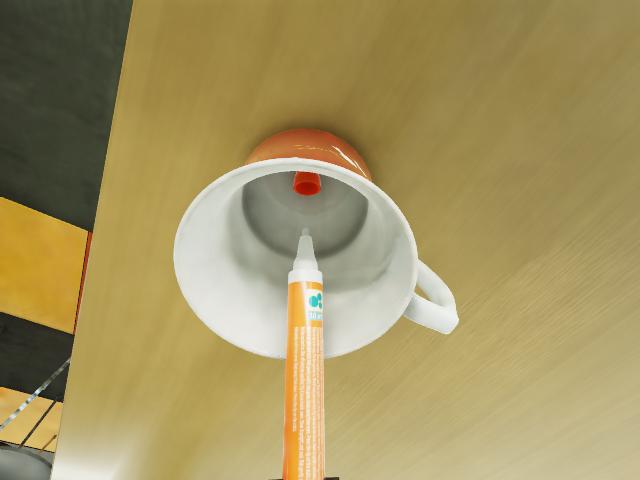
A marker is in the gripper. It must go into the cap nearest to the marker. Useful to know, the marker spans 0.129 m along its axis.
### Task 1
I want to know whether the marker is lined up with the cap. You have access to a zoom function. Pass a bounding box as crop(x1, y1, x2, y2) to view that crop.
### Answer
crop(250, 170, 390, 310)
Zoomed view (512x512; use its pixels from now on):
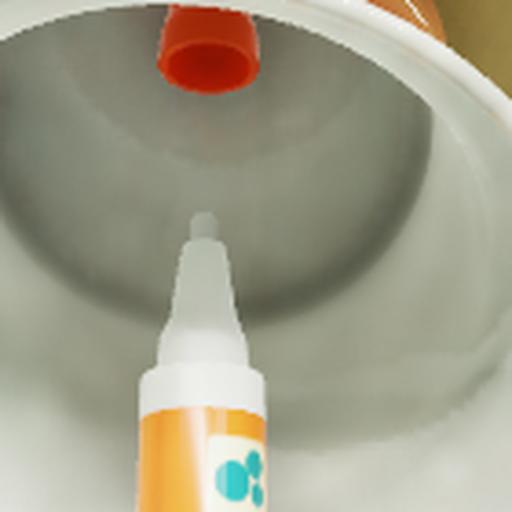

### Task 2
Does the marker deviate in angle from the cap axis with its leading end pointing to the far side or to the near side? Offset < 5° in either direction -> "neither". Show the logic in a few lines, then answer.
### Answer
Leading end at [204, 215]
30 mm back along its center line: [202, 419]
If it were straight, that would be at [200, 421]
The difference has a component of 1.6 px to the near side
At about 1.65 px/mm, that's 1.6 / 1.65 = 1.0 mm
Its rear end leans asin(1.0 / 30) = 2° that way, so its leading end points to the far side
So: neither

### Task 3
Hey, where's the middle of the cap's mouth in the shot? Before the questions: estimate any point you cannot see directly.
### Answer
[208, 67]

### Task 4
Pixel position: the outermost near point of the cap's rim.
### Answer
[209, 43]

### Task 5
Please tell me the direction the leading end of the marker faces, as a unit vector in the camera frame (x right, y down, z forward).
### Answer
[-0.01, -0.92, 0.40]

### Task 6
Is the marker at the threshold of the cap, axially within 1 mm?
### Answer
no

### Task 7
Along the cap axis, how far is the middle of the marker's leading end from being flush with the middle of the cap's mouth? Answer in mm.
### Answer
23.5 mm

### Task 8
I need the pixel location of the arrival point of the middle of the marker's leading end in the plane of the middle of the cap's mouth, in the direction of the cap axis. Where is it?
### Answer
[206, 75]
